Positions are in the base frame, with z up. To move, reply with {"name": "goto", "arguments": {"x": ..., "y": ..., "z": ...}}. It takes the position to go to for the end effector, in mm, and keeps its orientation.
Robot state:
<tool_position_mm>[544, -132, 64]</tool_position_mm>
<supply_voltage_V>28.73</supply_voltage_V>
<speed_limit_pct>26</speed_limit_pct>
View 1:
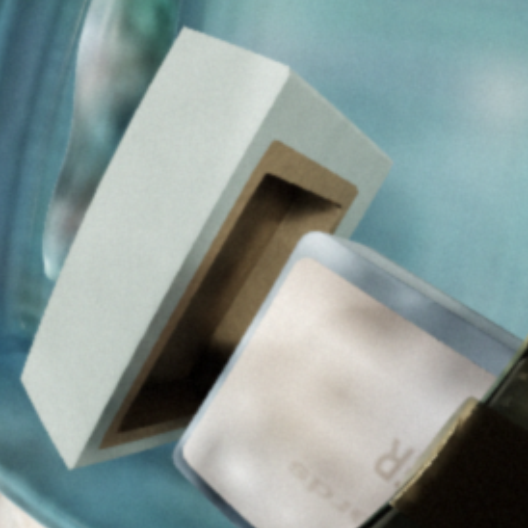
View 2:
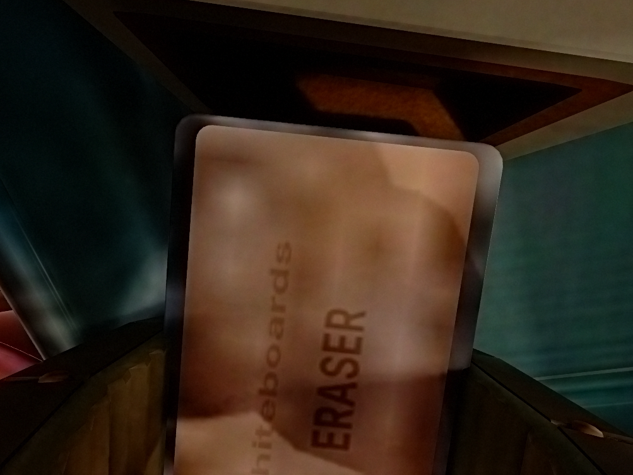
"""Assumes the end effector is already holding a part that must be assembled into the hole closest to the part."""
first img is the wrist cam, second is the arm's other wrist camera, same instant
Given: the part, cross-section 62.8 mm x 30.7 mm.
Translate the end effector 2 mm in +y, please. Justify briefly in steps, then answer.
Now at [544, -132, 64]
Move by [0, 2, 0]
x: 544 + 0 = 544
y: -132 + 2 = -130
z: 64 + 0 = 64
So: {"name": "goto", "arguments": {"x": 544, "y": -130, "z": 64}}
